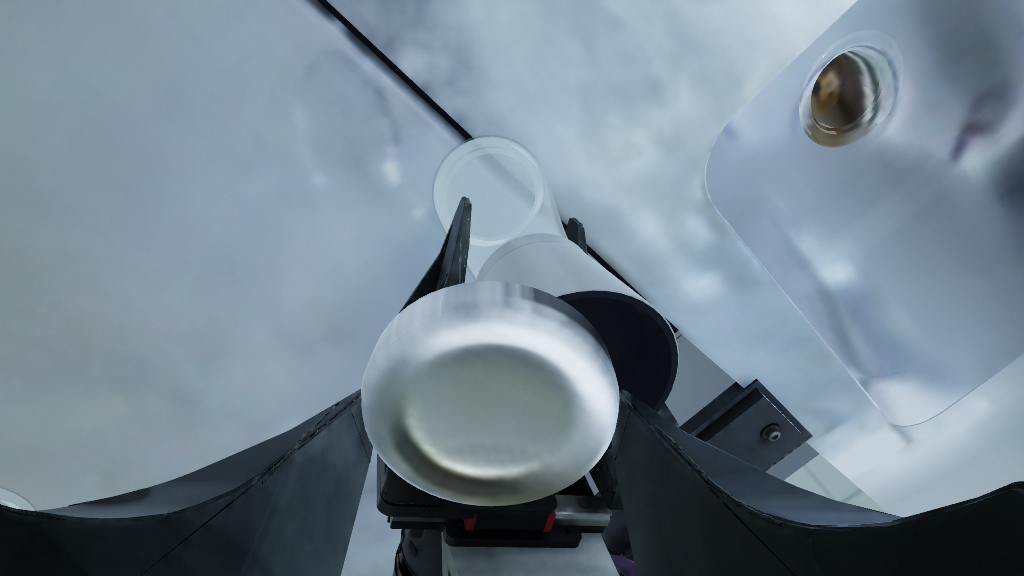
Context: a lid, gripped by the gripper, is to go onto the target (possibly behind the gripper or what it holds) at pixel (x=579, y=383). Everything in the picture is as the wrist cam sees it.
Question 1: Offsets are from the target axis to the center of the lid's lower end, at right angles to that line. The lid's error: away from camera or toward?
Toward the camera.
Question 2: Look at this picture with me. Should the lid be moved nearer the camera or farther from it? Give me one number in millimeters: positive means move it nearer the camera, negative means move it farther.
-14.9 mm
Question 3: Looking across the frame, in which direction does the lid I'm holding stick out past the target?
To the left.
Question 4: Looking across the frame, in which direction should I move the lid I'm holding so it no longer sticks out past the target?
To the right.
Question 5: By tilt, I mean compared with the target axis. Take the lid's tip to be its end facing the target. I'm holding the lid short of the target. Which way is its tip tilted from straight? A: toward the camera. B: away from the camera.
B
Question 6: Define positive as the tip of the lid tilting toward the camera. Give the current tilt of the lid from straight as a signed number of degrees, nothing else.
-3
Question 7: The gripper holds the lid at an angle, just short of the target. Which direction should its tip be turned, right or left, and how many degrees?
Left, 10 degrees
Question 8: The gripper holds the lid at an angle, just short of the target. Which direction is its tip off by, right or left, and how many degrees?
Right, 10 degrees
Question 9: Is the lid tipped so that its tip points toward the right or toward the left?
Its tip points toward the right.
